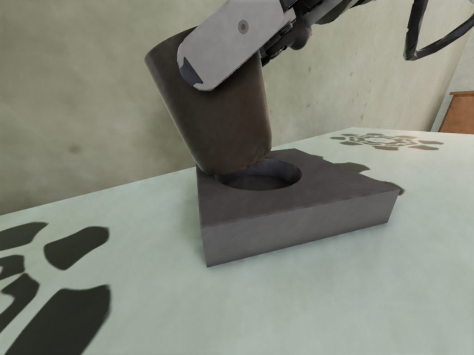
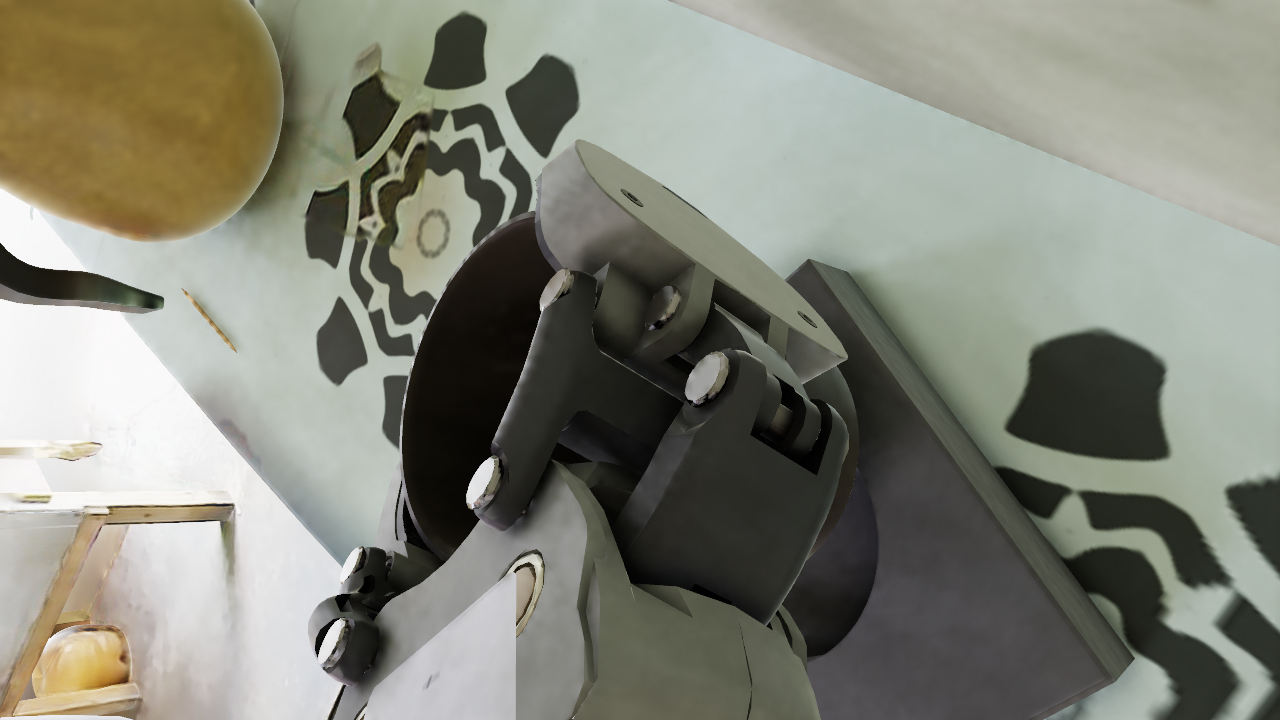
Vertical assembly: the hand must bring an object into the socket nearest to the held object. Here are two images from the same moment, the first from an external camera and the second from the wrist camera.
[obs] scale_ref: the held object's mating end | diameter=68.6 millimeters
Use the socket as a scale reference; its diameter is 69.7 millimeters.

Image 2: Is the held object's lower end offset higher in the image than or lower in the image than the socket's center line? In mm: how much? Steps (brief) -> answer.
Leading end at (755, 455), socket at (751, 533)
Gap along the axis ≈ 9.2 mm
Pushed straight in, it lands at (772, 454)
Its miss has a component of 76.2 px up in the image
Scale that way ≈ 3.86 px/mm
Offset = 76.2 / 3.86 = 19.7 mm
Final answer: Higher, 19.7 mm

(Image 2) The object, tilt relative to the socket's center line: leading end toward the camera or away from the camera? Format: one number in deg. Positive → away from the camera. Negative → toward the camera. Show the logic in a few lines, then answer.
Leading end at (755, 455)
50 mm back along its center line: (608, 414)
If it were straight, that would be at (637, 459)
The difference has a component of 29.3 px away from the camera
At about 3.73 px/mm, that's 29.3 / 3.73 = 7.9 mm
Its tail end leans asin(7.9 / 50) = 9° that way, so its leading end points toward the camera
Final answer: -9

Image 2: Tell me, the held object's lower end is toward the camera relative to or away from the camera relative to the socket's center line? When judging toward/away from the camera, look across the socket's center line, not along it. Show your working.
Image 2: leading end at (755, 455), socket at (751, 533)
Image 1: leading end at (235, 156), socket at (256, 170)
Let g be the gap along the axis, d the offset away from image 2's camera, and s the offset downward in image 2
s ≈ -19.7 mm
In image 2 it looks -4.5 mm out along the axis: 0.5 g + 0.86 d + 0.07 s = -4.5
In image 1 it looks 12.7 mm out along the axis: 0.93 g - 0.36 d - 0.05 s = 12.7
Solving: g = 9.1 mm, d = -8.9 mm
Final answer: Toward

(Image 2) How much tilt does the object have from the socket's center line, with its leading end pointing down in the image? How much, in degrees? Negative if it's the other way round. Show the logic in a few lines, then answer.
Leading end at (755, 455)
50 mm back along its center line: (608, 414)
If it were straight, that would be at (637, 459)
The difference has a component of 50.1 px up in the image
At about 4.67 px/mm, that's 50.1 / 4.67 = 10.7 mm
Its tail end leans asin(10.7 / 50) = 12° that way, so its leading end points down in the image
Final answer: 12
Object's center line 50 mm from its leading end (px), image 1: (215, 95)
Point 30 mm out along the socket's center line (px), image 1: (256, 133)
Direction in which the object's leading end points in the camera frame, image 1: [0.29, 0.83, 0.47]
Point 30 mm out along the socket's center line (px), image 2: (689, 544)
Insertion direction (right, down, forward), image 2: [0.59, 0.07, 0.80]
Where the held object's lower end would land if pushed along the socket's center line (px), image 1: (236, 166)

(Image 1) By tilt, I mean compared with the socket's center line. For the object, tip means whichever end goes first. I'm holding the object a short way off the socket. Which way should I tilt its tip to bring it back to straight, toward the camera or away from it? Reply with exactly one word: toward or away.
toward

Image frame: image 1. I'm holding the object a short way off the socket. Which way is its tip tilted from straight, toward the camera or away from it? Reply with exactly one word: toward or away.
away
